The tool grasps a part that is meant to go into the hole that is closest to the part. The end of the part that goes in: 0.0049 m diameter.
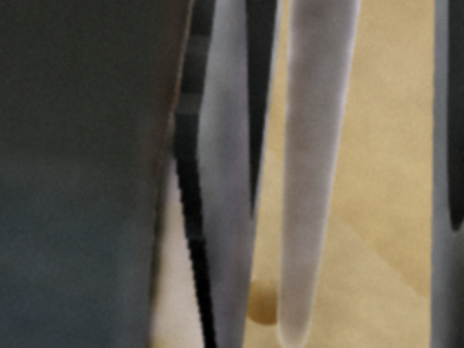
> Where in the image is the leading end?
(292, 337)
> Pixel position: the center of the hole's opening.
(267, 301)
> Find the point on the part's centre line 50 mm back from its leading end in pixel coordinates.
(309, 169)
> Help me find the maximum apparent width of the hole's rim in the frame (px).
54 px
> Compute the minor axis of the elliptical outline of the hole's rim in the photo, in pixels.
47 px
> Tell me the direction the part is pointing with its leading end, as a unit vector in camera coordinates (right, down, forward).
[-0.03, 0.58, 0.81]
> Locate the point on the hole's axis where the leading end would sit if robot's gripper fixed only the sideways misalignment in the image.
(269, 267)
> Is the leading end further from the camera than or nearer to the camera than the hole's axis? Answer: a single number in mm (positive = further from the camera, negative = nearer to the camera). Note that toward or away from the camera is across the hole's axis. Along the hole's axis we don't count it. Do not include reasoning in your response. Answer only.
-9.0
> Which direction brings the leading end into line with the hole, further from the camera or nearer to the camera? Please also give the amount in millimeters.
further, 9.0 mm
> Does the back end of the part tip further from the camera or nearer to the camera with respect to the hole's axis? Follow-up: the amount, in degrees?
nearer, 12°
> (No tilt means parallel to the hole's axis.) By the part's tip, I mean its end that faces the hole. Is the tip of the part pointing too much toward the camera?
No
